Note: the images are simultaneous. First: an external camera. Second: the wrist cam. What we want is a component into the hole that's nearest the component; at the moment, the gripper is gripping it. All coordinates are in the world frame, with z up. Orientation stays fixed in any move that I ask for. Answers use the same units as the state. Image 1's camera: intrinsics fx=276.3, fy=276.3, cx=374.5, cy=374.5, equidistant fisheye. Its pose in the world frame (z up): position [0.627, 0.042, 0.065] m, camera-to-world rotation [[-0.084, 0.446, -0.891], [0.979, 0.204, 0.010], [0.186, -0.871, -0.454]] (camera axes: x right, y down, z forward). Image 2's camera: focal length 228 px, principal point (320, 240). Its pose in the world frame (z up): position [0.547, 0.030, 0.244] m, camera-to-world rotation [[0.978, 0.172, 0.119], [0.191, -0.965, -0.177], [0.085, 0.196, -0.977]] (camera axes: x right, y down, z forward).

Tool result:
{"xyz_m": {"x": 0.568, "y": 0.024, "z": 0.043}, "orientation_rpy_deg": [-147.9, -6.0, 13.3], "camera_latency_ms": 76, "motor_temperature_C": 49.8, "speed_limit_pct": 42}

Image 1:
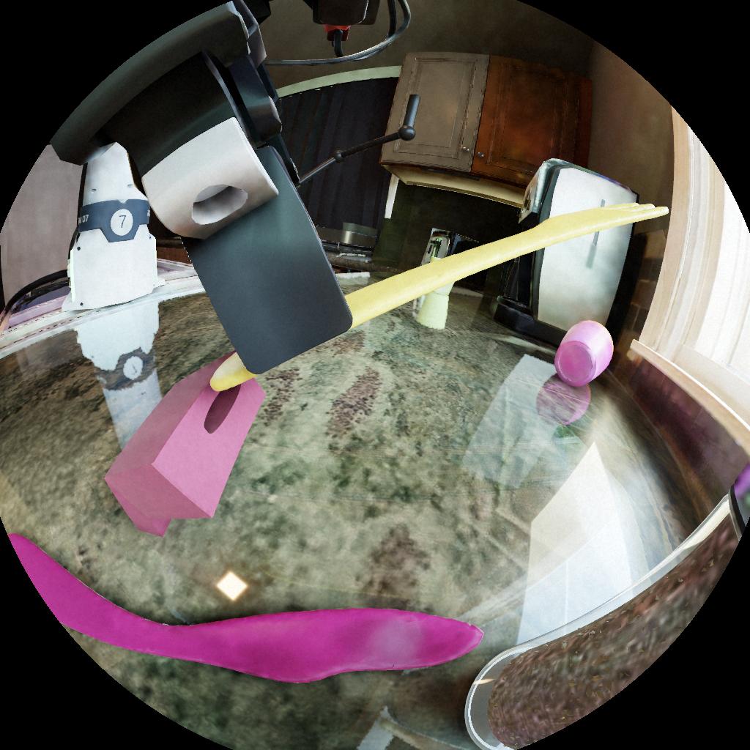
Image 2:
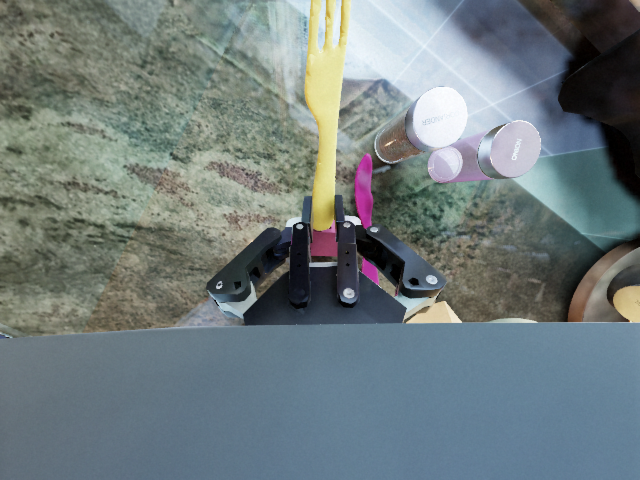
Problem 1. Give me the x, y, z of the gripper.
{"x": 0.568, "y": 0.024, "z": 0.043}
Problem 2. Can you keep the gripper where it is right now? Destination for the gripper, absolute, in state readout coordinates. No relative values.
{"x": 0.568, "y": 0.024, "z": 0.043}
